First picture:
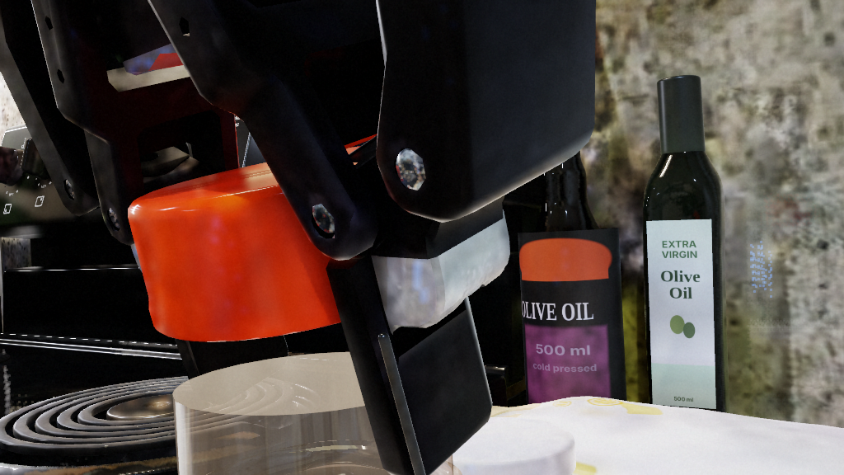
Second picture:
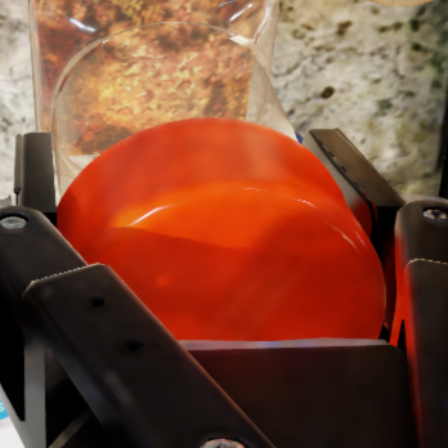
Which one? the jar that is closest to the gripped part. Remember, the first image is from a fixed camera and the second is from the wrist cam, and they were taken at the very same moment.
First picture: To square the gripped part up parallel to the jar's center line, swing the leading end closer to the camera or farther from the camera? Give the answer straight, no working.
closer
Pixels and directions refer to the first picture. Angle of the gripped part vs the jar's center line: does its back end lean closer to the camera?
yes
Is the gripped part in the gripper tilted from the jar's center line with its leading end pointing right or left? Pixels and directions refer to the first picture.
right
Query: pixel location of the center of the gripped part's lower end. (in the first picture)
(311, 283)
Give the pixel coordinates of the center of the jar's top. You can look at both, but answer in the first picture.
(313, 376)
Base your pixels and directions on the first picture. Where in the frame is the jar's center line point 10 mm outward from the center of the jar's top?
(310, 323)
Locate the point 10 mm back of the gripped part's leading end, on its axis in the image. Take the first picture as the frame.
(299, 232)
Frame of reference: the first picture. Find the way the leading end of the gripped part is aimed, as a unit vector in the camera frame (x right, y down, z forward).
[0.18, 0.96, 0.22]
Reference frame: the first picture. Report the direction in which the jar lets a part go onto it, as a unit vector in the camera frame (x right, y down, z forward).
[0.05, 1.00, 0.01]
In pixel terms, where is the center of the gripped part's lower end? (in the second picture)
(195, 248)
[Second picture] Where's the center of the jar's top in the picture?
(180, 182)
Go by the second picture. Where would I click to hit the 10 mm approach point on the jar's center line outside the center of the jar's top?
(190, 218)
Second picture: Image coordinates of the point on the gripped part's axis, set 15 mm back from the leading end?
(212, 301)
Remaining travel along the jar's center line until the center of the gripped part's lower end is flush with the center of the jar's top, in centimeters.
1.8 cm
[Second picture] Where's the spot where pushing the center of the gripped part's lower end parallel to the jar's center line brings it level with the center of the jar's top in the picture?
(177, 183)
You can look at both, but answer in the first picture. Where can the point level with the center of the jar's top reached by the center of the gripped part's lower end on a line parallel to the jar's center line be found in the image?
(315, 376)
